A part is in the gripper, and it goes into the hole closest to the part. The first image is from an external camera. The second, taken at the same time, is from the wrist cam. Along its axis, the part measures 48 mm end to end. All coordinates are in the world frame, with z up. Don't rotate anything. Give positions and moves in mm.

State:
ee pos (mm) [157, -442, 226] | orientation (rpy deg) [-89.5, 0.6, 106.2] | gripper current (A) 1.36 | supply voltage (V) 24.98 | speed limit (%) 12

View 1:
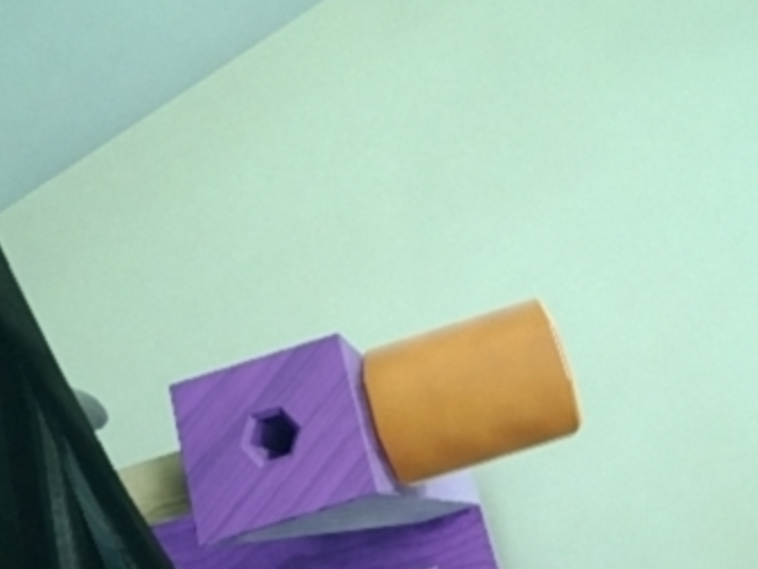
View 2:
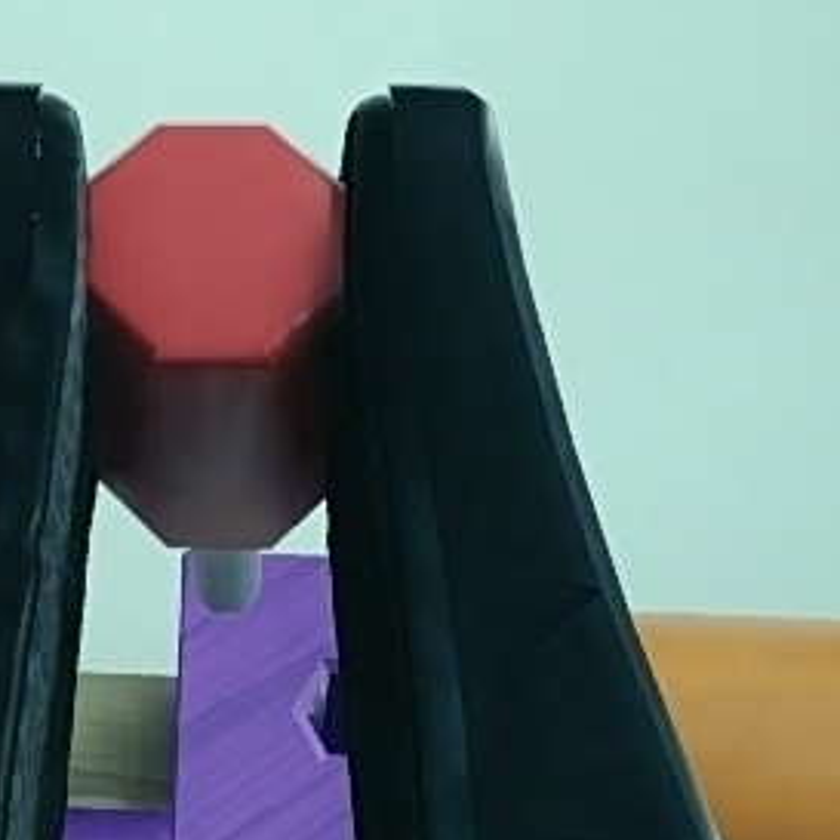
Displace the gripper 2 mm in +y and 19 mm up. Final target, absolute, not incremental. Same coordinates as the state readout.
[157, -440, 245]
